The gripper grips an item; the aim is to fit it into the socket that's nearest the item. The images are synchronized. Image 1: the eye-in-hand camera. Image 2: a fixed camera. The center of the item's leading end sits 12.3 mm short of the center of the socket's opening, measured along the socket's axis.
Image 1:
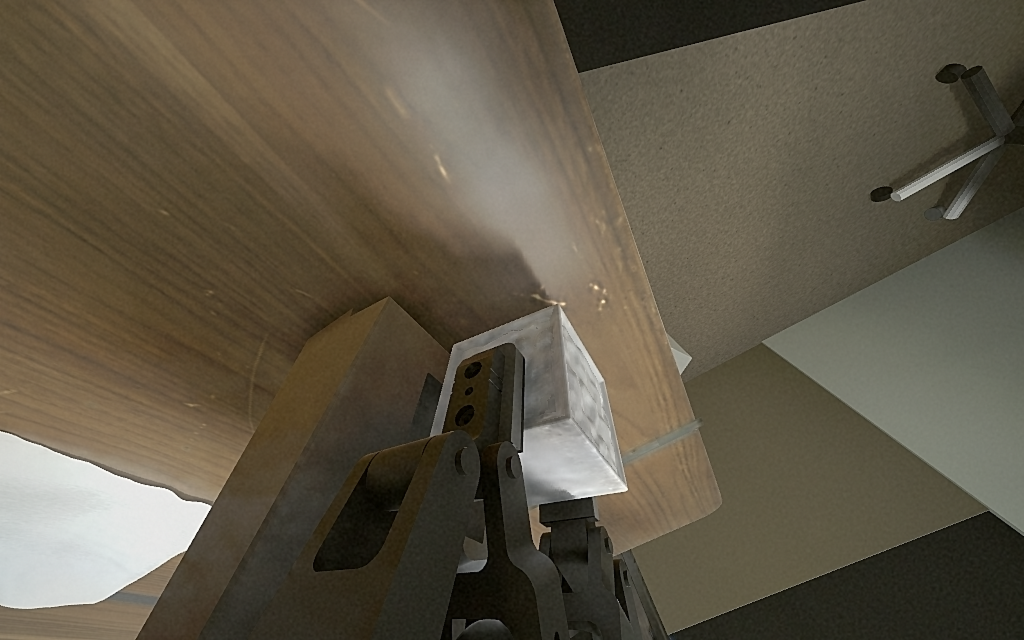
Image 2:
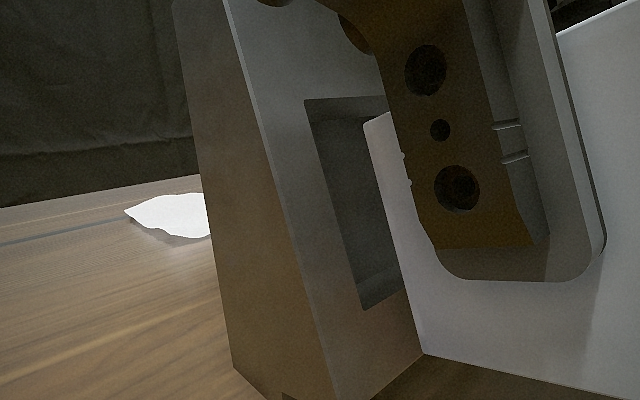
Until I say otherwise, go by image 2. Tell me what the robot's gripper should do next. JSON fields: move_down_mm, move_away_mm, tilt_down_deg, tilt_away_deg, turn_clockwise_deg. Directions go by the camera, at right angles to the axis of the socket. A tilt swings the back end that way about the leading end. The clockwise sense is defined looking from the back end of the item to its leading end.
{"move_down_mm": -10.1, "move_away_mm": -3.0, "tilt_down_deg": -1, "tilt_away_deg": 1, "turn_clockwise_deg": -1}
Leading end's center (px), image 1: (478,424)
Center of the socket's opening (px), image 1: (454,455)
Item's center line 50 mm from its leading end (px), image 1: (588,395)
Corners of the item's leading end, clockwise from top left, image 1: (452,344), (512,406), (506,510), (422,456)
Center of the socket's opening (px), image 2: (404,183)
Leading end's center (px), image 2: (457,210)
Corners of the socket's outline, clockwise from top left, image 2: (302,99), (433,92), (476,243), (363,312)
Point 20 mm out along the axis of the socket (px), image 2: (469,166)
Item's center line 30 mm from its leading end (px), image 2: (596,189)
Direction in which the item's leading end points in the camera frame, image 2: [-0.59, 0.16, 0.79]
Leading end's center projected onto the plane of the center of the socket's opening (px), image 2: (418,217)
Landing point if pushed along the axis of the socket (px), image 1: (456,430)

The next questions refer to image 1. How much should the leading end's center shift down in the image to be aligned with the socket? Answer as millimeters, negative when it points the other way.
9.9

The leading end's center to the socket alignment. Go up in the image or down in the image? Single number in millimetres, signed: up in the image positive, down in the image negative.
-9.9
